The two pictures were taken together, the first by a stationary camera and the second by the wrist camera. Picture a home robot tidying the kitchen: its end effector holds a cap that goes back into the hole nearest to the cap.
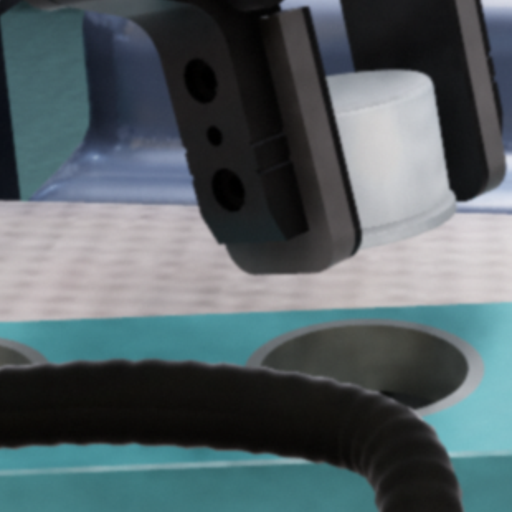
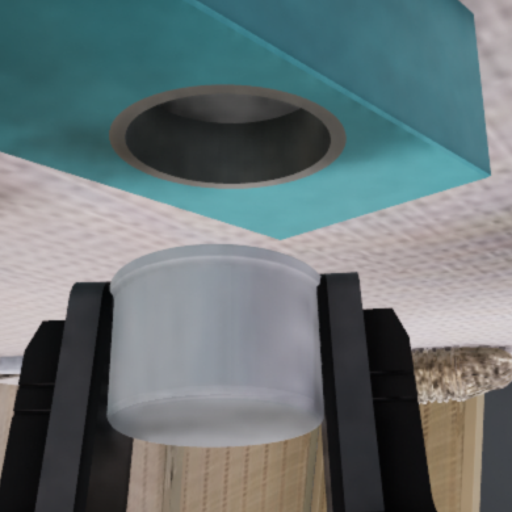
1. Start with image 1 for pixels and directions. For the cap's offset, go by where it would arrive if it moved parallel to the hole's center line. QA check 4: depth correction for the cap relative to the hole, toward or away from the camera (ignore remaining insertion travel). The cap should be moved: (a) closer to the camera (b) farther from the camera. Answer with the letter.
b
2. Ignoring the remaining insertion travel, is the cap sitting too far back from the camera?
No.
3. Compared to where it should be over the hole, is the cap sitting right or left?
left
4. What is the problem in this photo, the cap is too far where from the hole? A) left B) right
A
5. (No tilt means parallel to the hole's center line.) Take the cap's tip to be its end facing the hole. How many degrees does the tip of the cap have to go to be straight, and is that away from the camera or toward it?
7°, away from the camera
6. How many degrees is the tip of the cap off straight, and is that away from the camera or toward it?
7°, toward the camera
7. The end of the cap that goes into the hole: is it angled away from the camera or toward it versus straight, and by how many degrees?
Toward the camera, 7°
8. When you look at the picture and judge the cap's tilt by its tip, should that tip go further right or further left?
The tip should go further left.
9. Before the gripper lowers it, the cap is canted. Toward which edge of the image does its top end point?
Left
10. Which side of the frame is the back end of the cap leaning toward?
Left
